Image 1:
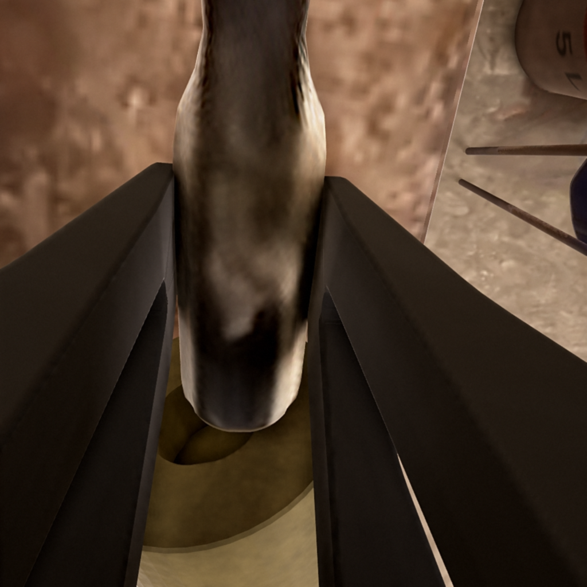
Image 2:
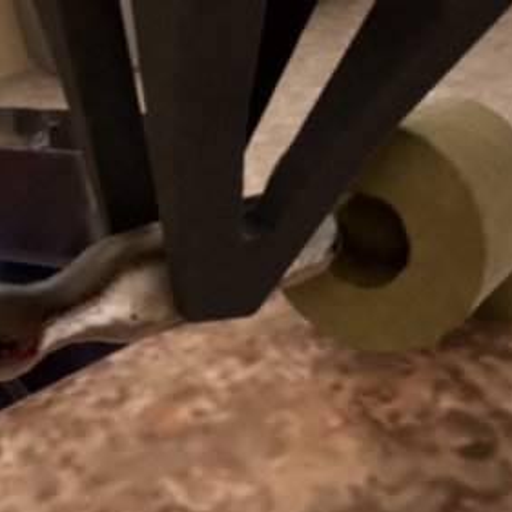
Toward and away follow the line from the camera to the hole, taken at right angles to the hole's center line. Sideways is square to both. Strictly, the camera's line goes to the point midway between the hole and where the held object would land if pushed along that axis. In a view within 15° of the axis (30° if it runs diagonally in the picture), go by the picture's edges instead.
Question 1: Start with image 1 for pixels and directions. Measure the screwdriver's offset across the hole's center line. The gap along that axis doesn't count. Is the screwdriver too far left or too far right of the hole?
right
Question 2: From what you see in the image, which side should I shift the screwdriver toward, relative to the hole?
The left
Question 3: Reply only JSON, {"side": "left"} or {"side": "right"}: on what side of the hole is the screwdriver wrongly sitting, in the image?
{"side": "right"}
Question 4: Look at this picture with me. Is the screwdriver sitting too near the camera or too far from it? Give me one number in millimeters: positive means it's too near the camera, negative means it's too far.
+4.7 mm
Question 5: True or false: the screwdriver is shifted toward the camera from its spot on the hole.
True
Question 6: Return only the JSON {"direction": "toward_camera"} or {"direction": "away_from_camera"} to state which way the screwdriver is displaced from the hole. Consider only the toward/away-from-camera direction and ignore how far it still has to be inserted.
{"direction": "toward_camera"}
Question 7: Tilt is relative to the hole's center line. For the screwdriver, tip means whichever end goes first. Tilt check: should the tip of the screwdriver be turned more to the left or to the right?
right
